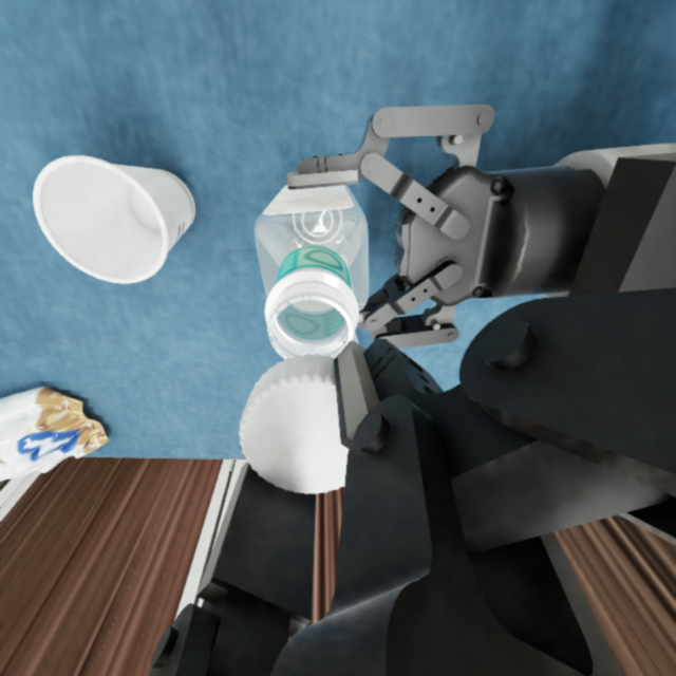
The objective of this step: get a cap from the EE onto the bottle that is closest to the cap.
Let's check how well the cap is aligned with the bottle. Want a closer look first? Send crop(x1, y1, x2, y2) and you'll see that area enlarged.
crop(160, 270, 420, 530)
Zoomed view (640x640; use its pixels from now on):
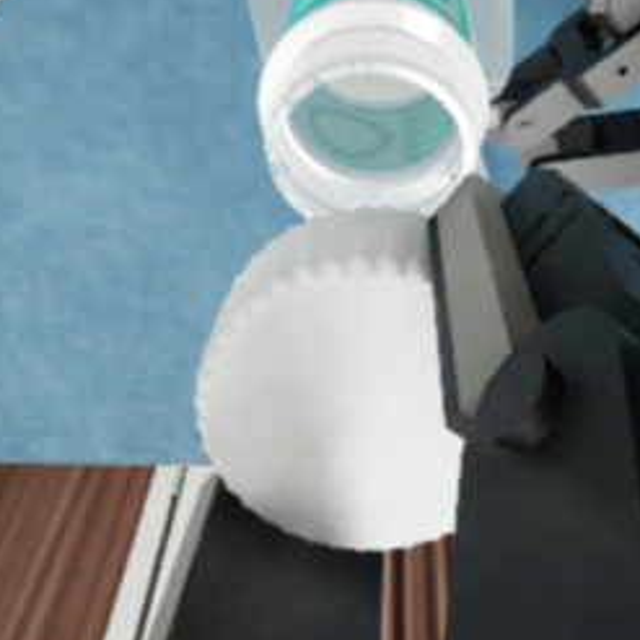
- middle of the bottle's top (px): [371, 157]
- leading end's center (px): [376, 346]
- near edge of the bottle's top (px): [376, 62]
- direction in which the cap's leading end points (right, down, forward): [-0.04, -0.33, 0.94]
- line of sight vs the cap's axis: 32°
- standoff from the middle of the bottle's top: 30.0 mm
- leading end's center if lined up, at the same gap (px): [363, 296]
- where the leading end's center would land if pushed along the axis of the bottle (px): [381, 201]
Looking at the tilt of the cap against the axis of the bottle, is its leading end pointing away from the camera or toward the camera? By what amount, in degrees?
away, 13°
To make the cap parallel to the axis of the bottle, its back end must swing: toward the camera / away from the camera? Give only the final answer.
away
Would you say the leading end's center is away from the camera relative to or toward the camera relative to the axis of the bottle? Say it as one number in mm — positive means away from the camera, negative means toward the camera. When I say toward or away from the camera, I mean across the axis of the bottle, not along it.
7.8
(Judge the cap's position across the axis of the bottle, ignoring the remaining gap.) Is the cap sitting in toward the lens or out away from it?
out
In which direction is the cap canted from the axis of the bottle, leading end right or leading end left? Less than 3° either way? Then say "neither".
neither
